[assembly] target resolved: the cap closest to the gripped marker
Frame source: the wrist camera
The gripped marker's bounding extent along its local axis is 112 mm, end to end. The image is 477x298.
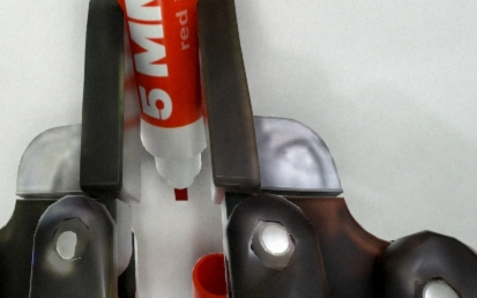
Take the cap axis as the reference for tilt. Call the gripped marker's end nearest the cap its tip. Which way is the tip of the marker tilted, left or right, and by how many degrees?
Left, 2 degrees

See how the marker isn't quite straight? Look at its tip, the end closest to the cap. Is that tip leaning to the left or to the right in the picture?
Left

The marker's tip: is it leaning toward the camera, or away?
away

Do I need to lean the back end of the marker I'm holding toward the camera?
No.

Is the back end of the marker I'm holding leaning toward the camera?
Yes.

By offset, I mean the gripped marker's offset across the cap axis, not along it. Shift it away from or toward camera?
Toward

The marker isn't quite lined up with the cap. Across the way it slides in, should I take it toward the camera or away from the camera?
toward

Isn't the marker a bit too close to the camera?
No

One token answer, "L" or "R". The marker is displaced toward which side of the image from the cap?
L

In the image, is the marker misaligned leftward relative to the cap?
Yes
